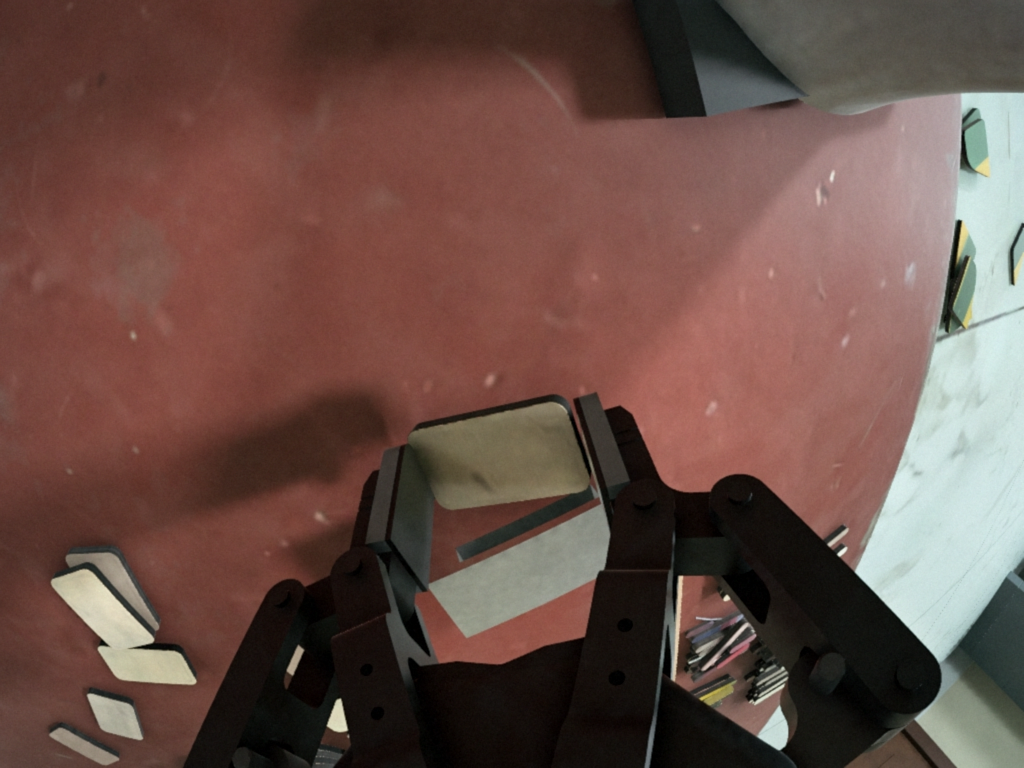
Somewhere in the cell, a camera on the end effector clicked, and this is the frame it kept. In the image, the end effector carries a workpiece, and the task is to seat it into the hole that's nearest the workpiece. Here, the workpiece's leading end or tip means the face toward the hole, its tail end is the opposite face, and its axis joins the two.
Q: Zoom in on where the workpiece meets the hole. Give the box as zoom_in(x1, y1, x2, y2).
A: zoom_in(370, 380, 670, 680)
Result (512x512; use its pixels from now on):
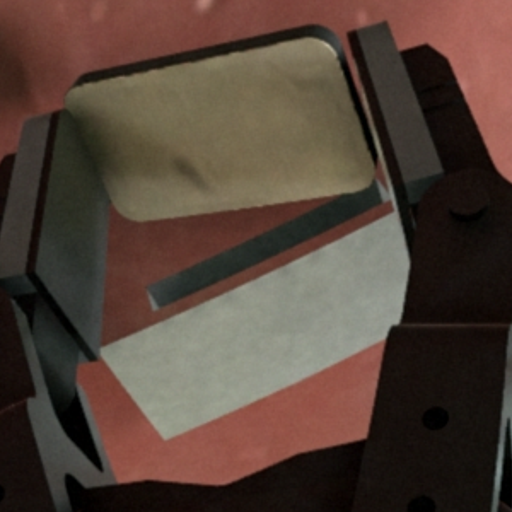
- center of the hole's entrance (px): (267, 244)
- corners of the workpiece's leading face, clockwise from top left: (136, 206), (378, 171), (375, 189), (127, 223)
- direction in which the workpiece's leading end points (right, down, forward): [0.34, 0.88, 0.35]
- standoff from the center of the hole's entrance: 19.0 mm
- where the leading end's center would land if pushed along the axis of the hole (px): (278, 269)

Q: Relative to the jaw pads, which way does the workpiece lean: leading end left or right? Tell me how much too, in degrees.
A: right, 3°

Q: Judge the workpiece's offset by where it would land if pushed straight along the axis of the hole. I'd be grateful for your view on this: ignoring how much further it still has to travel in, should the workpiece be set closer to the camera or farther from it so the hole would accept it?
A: farther

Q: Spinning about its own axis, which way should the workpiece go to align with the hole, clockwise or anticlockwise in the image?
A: It should go anticlockwise.

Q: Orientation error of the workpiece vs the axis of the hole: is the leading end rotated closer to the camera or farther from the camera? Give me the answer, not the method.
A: closer

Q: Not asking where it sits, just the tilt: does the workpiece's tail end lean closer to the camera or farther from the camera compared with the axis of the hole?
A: farther

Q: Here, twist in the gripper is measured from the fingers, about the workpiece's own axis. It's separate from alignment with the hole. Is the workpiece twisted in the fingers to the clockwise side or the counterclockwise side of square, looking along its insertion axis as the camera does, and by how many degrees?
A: the clockwise side, 15 degrees
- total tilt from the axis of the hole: 9°
